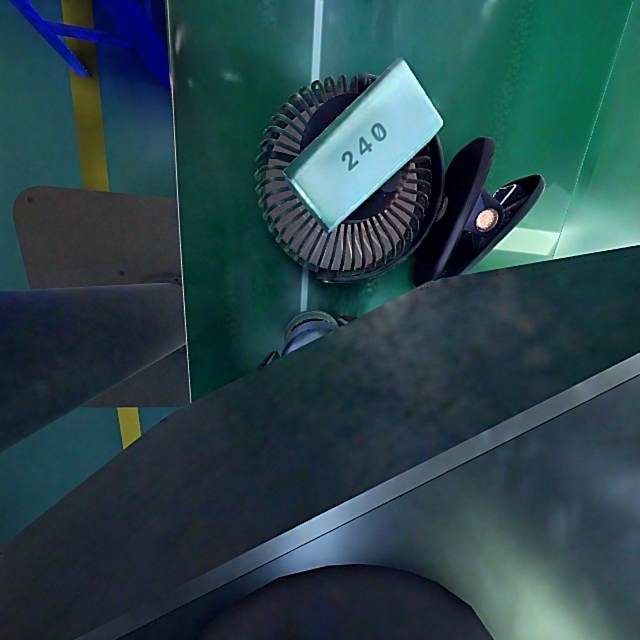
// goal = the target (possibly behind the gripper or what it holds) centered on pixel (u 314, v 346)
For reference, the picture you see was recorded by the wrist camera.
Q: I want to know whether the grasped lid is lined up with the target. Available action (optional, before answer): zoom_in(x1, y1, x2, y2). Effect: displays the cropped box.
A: zoom_in(260, 300, 370, 410)
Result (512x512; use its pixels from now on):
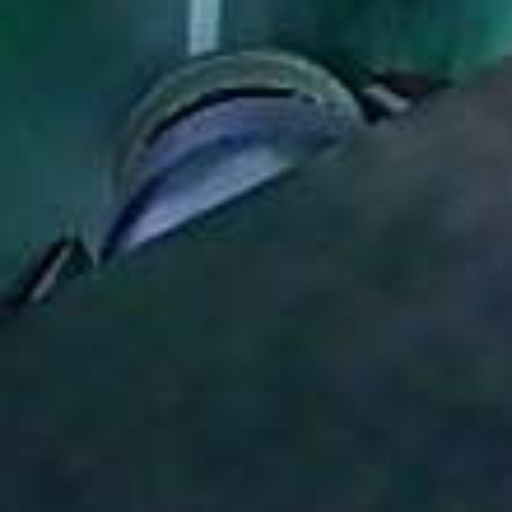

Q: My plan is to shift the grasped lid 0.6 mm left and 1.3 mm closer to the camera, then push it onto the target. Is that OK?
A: Not yet. Tilt the grasped lid's back end 3° closer to the camera, pivoting on its leading end. Then make that move, and push it straight on.
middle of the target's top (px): [254, 214]
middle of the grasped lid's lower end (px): [265, 251]
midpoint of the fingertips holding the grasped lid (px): [254, 225]
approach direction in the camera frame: [-0.09, -0.22, 0.97]
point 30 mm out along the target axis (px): [266, 271]
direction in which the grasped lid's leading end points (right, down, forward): [-0.13, -0.26, 0.96]

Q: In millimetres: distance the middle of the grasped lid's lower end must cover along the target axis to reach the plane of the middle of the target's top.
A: Hard to tell at this size: about 14 to 34 mm. A closer look would help.
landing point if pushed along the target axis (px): [258, 219]
